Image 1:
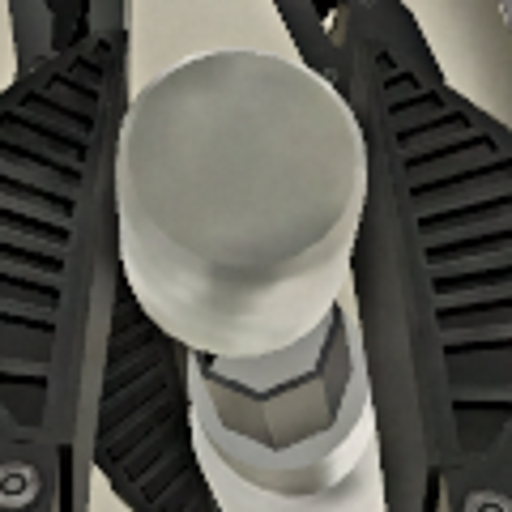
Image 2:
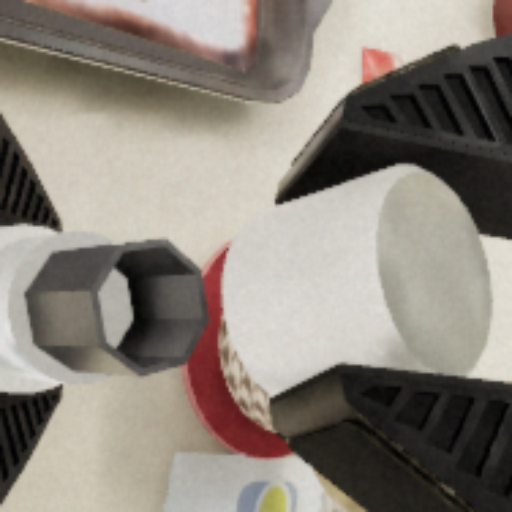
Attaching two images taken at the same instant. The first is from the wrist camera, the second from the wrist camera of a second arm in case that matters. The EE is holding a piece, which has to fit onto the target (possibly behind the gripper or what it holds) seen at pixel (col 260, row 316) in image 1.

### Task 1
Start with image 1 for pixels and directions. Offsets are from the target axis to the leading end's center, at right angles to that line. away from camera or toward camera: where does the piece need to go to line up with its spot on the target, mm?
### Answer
away from camera, 2.5 mm

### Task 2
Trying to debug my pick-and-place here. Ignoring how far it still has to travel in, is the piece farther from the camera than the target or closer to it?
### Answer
Closer

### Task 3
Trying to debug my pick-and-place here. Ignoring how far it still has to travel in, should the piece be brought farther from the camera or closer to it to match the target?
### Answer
Farther

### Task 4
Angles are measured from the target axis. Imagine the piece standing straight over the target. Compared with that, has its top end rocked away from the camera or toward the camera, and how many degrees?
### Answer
Toward the camera, 4 degrees.

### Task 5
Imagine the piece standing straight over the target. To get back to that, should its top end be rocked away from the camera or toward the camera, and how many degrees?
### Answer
Away from the camera, 4 degrees.

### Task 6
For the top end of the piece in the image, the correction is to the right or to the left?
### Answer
left
